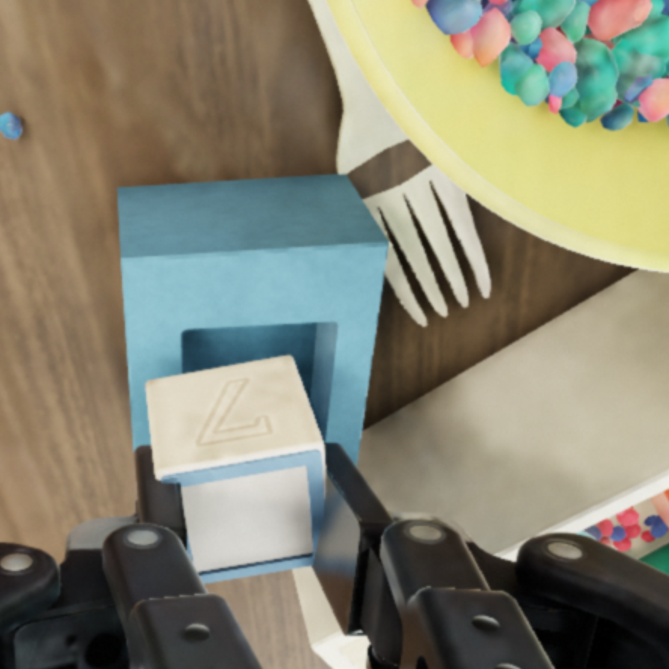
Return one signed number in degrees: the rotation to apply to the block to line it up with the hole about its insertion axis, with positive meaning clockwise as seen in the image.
8

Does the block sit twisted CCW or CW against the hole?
It sits twisted 8° CCW.

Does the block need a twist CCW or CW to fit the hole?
It needs an 8° twist CW.

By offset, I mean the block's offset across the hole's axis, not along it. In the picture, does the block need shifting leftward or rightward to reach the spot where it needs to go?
It needs shifting rightward.

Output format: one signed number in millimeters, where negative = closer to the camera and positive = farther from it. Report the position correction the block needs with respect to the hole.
2.7

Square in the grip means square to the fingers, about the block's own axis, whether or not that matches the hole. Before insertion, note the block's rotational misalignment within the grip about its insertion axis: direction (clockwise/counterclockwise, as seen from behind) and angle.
Counterclockwise, 12°
